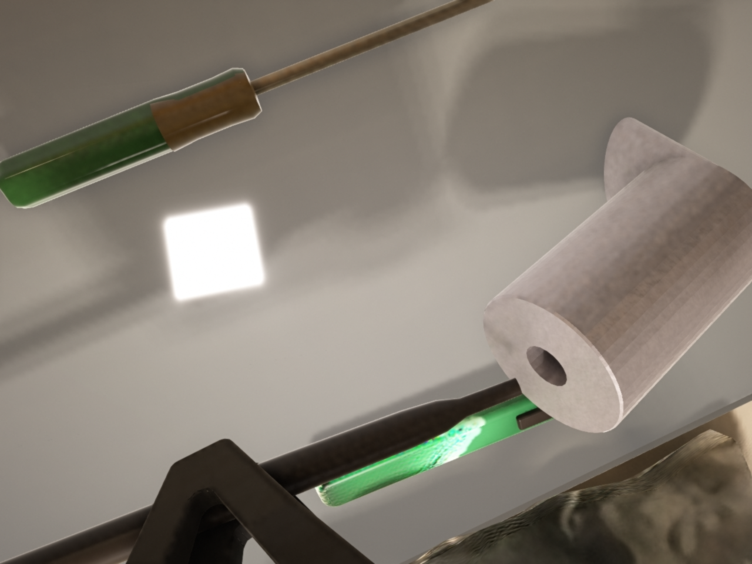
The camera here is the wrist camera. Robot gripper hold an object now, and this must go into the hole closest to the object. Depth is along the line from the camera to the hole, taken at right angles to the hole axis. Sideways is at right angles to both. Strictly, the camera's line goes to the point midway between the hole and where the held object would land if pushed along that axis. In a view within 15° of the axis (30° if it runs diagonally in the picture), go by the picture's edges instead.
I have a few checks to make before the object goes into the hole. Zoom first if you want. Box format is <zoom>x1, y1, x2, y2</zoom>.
<zoom>390, 300, 620, 530</zoom>
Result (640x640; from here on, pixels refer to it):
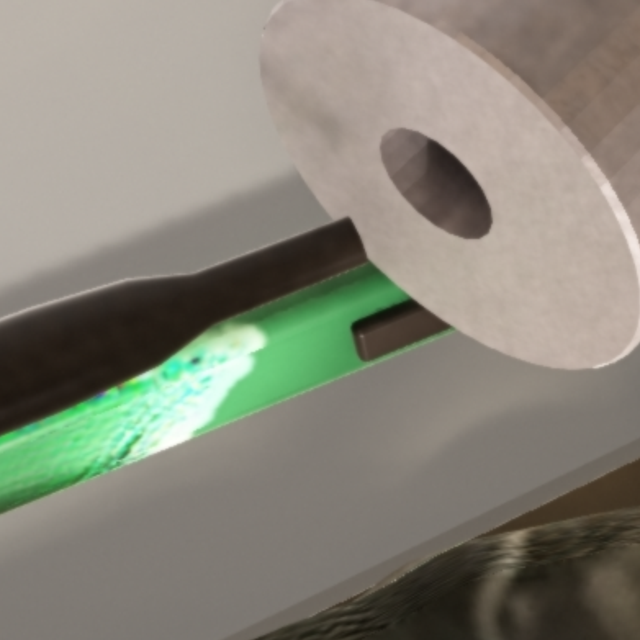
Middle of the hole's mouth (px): (434, 183)
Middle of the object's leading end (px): (357, 239)
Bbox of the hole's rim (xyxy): [380, 127, 492, 239]
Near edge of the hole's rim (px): (460, 160)
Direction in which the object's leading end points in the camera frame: [0.93, -0.36, -0.01]
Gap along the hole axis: 5.5 mm
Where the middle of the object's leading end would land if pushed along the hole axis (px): (403, 196)
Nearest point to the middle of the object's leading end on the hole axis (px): (388, 228)
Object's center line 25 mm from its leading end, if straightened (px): (133, 450)
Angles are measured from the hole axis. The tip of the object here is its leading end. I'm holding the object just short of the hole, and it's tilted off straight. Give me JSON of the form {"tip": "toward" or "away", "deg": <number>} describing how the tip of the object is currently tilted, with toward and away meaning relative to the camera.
{"tip": "toward", "deg": 17}
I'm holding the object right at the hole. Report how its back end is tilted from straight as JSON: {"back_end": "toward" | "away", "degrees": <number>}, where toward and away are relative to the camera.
{"back_end": "away", "degrees": 17}
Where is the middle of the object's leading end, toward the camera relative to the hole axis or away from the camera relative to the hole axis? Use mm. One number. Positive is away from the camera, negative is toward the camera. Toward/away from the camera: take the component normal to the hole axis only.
5.2
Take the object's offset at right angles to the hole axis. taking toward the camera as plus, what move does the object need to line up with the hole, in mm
+5.2 mm
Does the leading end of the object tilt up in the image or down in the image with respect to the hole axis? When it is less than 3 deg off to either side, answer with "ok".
Down
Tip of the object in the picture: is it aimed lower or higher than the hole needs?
lower
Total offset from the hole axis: 5.3 mm
